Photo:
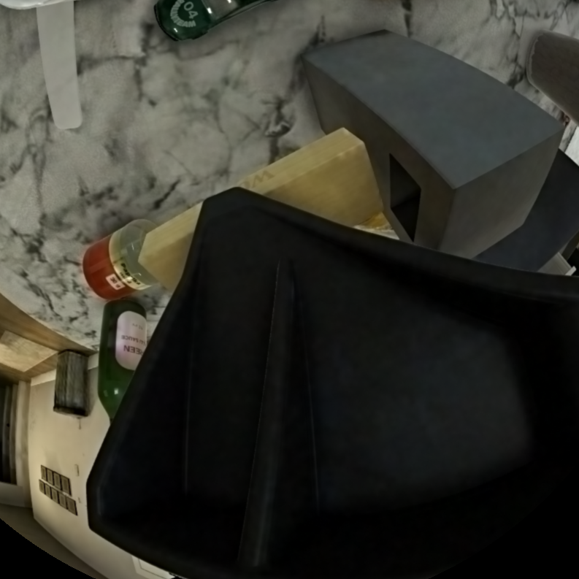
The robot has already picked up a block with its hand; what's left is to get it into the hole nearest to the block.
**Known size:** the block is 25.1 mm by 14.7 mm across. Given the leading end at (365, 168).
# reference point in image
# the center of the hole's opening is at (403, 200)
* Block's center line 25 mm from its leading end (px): (293, 205)
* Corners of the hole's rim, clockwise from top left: (389, 152), (421, 188), (413, 243), (390, 208)
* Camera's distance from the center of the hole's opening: 9.6 cm
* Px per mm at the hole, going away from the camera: 1.1
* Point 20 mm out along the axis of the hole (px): (350, 223)
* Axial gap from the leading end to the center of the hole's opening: 10 mm
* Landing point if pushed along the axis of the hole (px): (392, 157)

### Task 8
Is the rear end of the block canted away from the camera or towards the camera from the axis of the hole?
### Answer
Away

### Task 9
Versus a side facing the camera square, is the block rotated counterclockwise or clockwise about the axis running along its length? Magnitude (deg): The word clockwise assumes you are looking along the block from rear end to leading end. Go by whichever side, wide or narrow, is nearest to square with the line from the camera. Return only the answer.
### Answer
34° clockwise

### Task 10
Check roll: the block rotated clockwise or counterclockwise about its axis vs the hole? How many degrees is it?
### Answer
13° counterclockwise

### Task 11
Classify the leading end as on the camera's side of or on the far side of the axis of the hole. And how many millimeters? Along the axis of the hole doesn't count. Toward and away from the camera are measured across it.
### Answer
6 mm to the camera's side

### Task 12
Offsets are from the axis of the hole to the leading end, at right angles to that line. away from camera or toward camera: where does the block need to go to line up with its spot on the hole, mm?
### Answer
away from camera, 6 mm

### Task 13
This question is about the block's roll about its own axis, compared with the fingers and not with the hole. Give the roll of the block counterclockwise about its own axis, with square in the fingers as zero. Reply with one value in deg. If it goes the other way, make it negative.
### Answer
12
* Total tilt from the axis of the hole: 6°
